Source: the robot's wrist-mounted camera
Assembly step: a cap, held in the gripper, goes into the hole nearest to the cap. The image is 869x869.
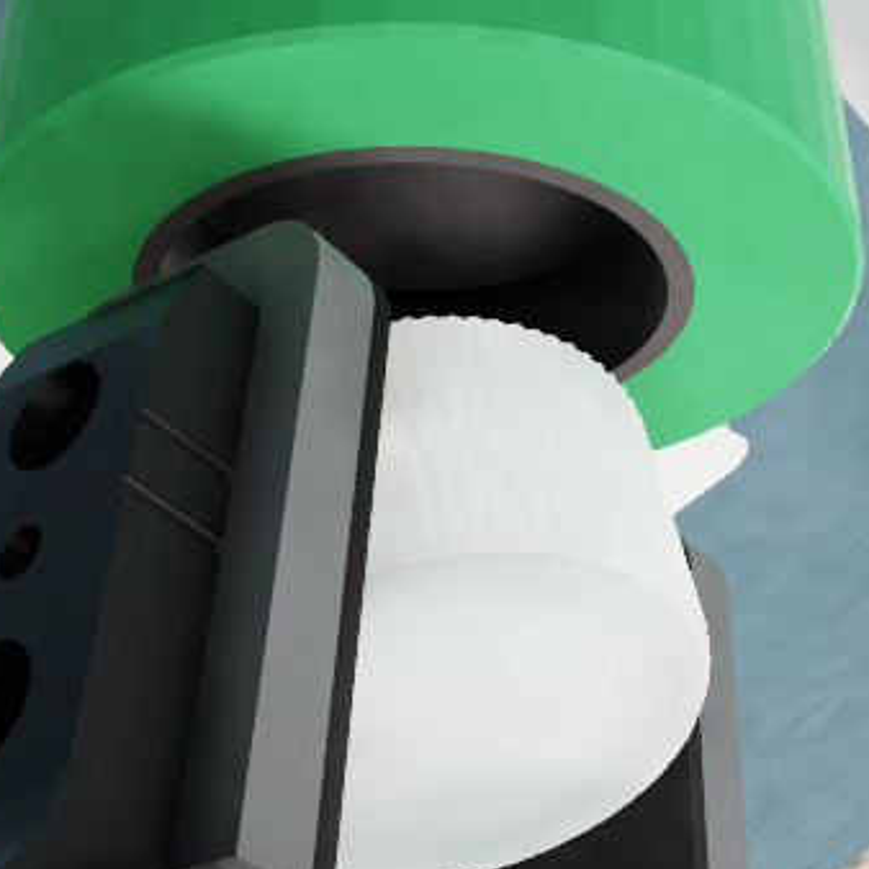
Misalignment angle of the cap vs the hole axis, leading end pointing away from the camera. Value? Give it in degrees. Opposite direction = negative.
17
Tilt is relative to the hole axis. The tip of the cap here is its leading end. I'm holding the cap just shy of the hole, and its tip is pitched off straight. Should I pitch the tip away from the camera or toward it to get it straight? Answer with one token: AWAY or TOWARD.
TOWARD
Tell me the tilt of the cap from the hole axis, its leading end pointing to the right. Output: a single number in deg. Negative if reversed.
-10
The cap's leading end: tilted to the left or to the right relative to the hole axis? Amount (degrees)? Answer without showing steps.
10° left
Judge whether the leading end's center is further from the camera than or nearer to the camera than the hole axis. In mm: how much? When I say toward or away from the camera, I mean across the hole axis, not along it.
3 mm further
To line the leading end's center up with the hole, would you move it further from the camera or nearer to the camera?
Nearer
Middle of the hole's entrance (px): [414, 302]
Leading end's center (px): [404, 496]
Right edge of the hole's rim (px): [666, 307]
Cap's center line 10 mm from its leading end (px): [428, 623]
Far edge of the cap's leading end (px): [412, 652]
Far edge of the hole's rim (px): [411, 415]
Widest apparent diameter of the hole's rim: 510 px
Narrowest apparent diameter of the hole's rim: 252 px
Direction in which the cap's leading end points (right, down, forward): [-0.19, -0.55, 0.81]
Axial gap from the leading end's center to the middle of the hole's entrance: 12 mm
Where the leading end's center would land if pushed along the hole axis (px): [408, 326]
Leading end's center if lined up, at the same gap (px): [410, 474]
